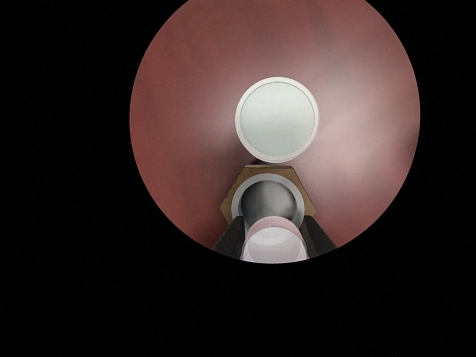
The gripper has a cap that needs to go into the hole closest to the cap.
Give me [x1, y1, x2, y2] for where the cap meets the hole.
[190, 110, 370, 290]
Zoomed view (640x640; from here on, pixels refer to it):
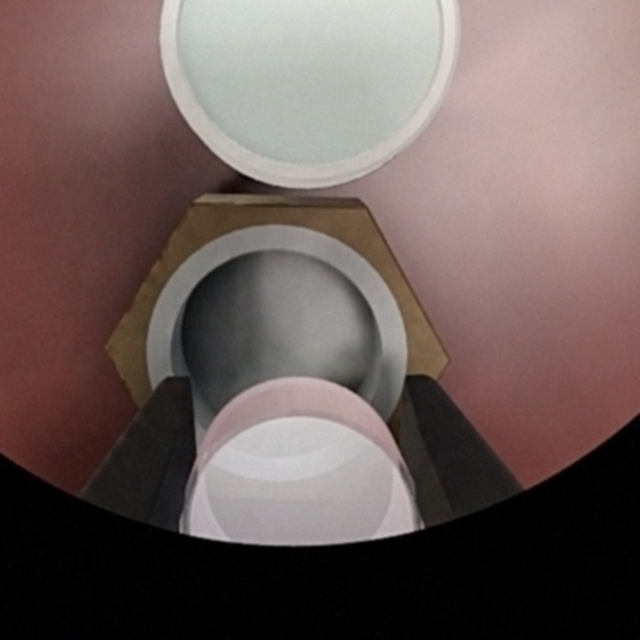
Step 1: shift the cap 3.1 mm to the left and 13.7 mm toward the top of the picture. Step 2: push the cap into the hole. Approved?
Not yet. Swing the cap's tail end 3.1 deg toward the bottom of the picture, pivoting on its leading end. Then make that move, and slide it straight in.
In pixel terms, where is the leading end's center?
[298, 477]
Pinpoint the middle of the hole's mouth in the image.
[275, 354]
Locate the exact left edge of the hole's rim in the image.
[170, 352]
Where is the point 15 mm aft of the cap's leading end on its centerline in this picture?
[299, 507]
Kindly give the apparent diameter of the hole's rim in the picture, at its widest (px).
213
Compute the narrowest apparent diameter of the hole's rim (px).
208
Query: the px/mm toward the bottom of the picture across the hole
7.6
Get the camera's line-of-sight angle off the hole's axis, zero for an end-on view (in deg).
10.1
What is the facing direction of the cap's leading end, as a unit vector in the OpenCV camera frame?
[0.09, -0.03, 1.00]
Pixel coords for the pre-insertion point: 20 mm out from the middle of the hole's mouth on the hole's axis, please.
[272, 385]
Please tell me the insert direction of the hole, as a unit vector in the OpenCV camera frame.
[0.10, -0.08, 0.99]
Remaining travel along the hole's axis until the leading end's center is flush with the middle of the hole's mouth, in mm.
Hard to tell from nearly end-on: about 0 to 17 mm. A side view would help.
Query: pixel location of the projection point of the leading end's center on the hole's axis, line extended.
[274, 367]
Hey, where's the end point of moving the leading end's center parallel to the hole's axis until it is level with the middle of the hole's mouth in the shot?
[298, 457]
